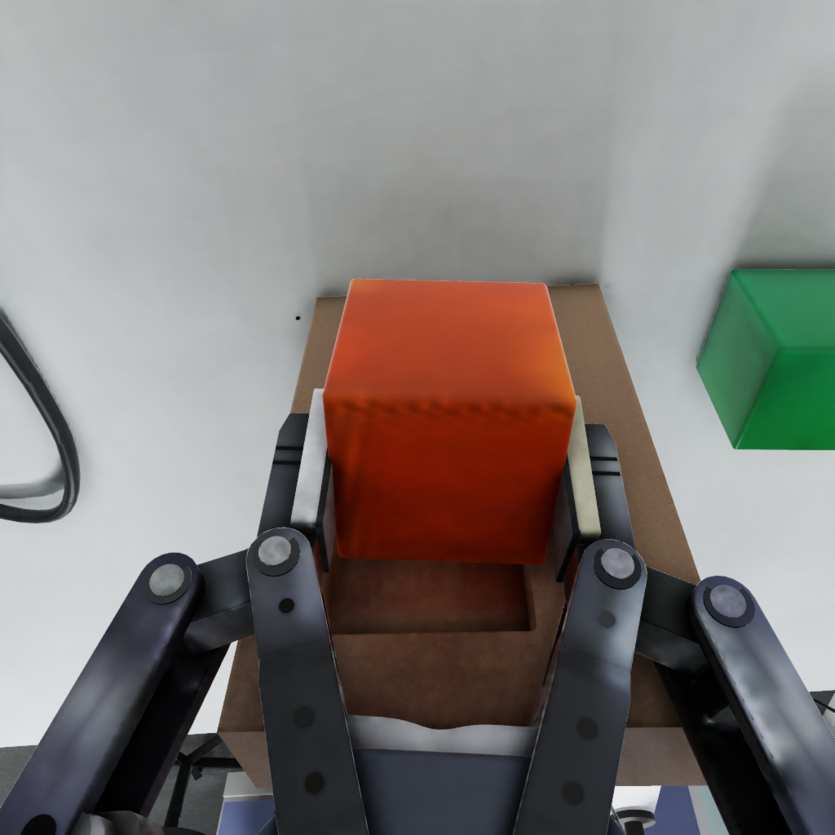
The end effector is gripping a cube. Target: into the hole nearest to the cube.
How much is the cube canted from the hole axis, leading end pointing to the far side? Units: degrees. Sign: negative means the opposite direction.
-5.0

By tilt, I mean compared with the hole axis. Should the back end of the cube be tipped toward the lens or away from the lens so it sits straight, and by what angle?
Toward the lens, 5.0°

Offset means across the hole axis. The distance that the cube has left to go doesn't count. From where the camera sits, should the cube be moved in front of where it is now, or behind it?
in front

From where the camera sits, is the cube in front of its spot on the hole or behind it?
behind

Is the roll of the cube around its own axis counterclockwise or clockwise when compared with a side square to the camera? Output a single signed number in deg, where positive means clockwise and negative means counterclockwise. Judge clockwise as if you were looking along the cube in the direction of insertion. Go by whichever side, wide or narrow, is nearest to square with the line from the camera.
-1.6

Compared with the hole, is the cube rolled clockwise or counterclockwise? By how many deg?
Clockwise, 0.9°

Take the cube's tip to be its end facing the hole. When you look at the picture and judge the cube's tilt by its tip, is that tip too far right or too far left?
The tip is too far left.

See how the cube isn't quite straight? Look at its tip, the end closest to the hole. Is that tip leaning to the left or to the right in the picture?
Left
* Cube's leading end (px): (441, 489)
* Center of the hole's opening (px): (424, 538)
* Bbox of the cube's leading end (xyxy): [337, 427, 545, 567]
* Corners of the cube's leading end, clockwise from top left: (359, 427), (525, 432), (545, 567), (337, 560)
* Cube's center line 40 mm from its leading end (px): (447, 364)
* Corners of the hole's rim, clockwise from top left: (336, 466), (515, 460), (537, 630), (312, 635)
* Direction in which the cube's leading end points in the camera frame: [-0.01, 0.78, 0.62]

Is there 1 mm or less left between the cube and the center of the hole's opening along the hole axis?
No
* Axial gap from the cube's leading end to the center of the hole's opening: 7 mm
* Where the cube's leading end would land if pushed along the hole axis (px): (442, 505)
